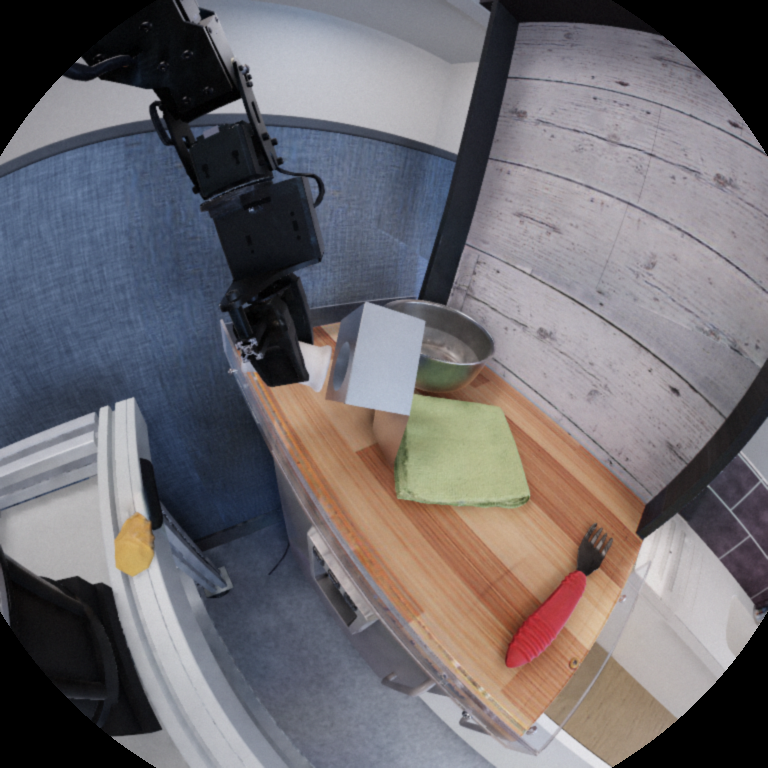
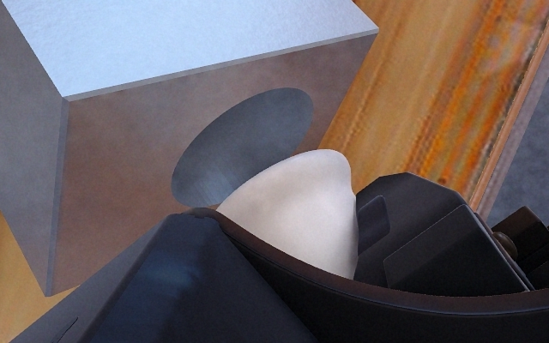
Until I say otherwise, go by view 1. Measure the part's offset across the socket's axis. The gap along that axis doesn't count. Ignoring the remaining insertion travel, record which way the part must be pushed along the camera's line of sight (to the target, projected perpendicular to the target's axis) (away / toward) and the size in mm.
Toward, 5.4 mm
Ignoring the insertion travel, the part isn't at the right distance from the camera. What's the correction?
Bring it closer to the camera.
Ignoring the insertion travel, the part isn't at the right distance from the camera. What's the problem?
It's too far from the camera.
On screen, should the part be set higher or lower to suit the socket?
higher
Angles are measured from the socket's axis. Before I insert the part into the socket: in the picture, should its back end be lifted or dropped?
Dropped
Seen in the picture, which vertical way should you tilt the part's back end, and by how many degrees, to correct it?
Down, 3°
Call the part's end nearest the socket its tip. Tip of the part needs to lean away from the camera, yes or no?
Yes
